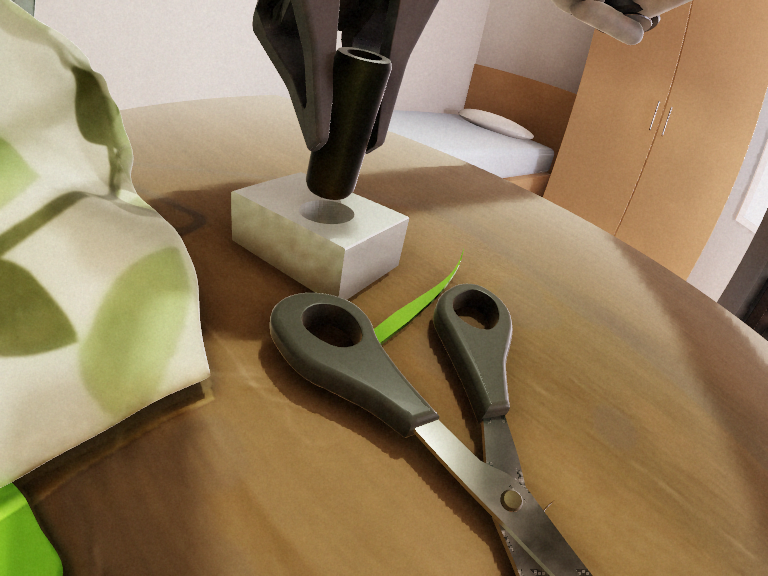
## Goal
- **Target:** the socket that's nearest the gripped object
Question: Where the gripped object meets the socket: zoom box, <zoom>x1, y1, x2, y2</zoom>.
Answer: <zoom>210, 0, 520, 310</zoom>
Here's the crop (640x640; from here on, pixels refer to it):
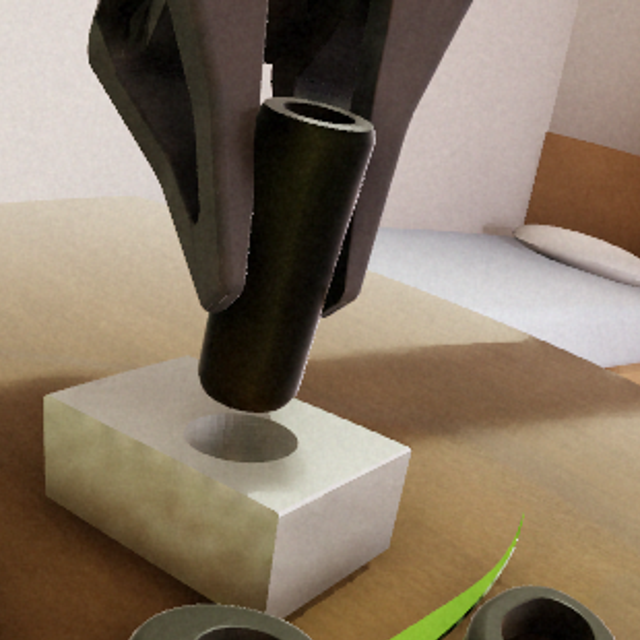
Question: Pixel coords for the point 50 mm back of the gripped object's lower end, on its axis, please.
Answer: [312, 137]
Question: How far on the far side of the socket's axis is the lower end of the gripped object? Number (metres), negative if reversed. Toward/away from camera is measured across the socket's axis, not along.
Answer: +0.010
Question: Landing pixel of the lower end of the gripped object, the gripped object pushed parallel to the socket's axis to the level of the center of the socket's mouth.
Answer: [242, 416]
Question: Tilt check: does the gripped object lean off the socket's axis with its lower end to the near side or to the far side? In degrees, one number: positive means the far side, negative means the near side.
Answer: +12
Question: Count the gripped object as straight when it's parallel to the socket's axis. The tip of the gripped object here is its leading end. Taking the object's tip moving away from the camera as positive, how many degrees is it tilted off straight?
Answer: 12°
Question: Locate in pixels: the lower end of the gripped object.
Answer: [246, 384]
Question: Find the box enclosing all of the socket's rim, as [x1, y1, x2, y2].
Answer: [183, 413, 298, 462]
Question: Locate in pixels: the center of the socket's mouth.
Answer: [241, 436]
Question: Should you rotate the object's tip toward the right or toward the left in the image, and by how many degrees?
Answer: Toward the right, 5°
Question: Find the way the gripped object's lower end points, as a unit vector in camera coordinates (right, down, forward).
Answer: [-0.28, 0.65, 0.70]
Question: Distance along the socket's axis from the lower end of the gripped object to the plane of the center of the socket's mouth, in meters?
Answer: 0.007 m
